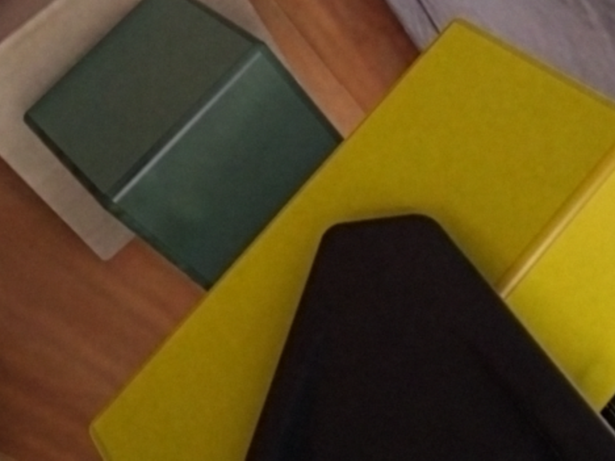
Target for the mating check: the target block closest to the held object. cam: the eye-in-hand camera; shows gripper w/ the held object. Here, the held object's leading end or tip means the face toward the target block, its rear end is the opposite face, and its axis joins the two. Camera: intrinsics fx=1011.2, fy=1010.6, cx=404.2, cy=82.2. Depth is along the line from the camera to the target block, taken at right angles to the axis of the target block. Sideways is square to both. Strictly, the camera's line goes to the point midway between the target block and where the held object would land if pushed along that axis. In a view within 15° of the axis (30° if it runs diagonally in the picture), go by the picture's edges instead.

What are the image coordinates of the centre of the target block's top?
[247, 184]
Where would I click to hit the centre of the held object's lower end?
[344, 268]
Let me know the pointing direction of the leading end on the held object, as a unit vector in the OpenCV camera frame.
[-0.58, -0.38, 0.72]
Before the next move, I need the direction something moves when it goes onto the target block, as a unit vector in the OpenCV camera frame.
[-0.62, -0.36, 0.70]
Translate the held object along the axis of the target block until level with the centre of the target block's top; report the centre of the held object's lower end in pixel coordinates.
[246, 185]
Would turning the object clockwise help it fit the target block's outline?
Yes.
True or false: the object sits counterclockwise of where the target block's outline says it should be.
True.
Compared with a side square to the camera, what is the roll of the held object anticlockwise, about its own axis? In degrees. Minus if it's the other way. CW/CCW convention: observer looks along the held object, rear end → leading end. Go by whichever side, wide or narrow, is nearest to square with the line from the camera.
+3
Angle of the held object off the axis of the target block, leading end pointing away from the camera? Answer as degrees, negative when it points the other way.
+1
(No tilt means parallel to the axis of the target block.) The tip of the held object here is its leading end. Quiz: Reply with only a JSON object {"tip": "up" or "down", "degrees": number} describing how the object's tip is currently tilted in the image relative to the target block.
{"tip": "up", "degrees": 3}
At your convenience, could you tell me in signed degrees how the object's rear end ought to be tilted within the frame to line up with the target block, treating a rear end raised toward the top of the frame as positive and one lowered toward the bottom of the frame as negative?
+3°
